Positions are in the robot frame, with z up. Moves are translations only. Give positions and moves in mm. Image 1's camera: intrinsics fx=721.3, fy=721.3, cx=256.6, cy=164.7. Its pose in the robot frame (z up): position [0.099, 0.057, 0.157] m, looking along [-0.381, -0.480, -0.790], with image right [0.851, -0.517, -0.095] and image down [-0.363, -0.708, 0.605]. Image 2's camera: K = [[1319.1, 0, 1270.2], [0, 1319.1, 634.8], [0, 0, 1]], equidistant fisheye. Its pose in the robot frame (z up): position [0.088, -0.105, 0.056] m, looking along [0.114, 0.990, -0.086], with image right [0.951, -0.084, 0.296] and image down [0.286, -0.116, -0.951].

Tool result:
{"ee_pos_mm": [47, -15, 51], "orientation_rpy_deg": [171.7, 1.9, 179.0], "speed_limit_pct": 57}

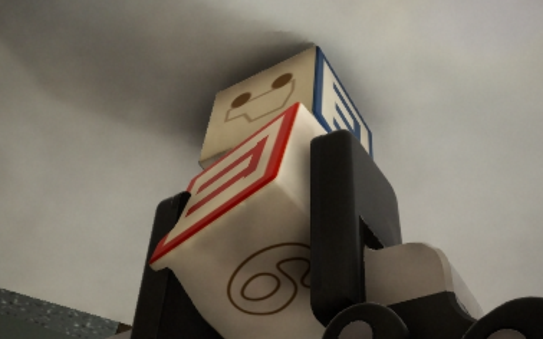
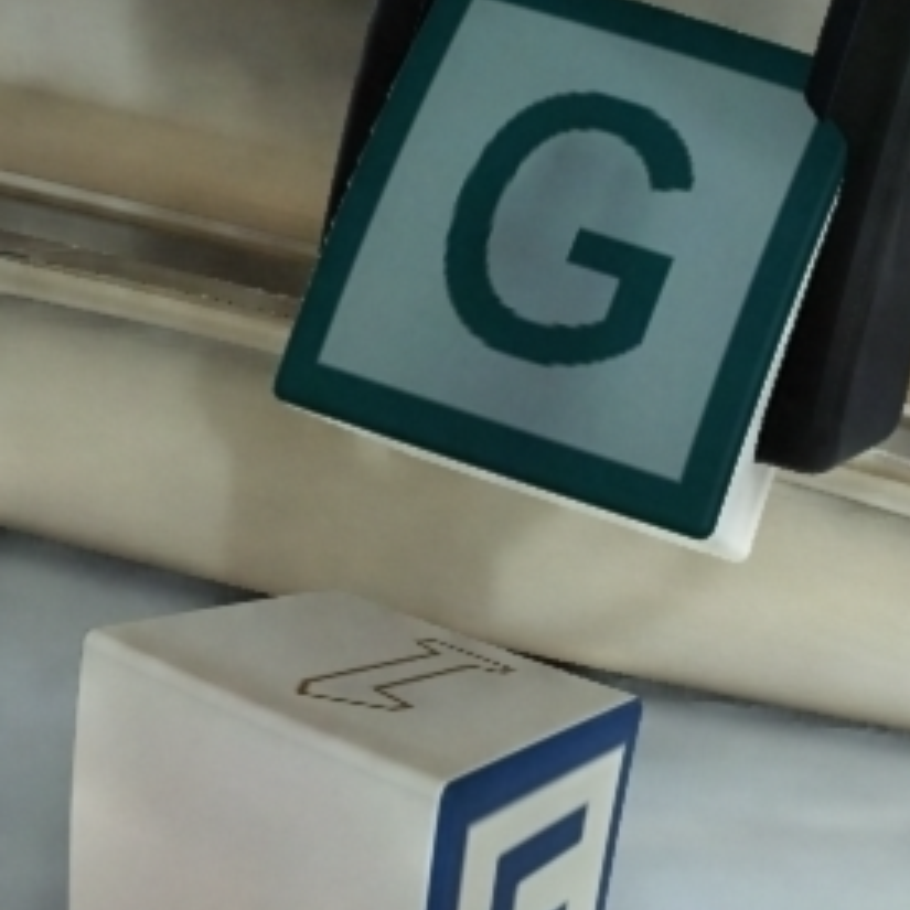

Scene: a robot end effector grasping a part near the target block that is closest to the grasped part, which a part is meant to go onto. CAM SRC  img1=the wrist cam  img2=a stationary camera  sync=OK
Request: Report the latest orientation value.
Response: [171.7, 1.9, 179.0]
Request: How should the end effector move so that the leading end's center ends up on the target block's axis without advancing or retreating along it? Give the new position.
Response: [41, -22, 51]
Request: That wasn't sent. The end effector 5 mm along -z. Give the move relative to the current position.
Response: [0, 0, -5]
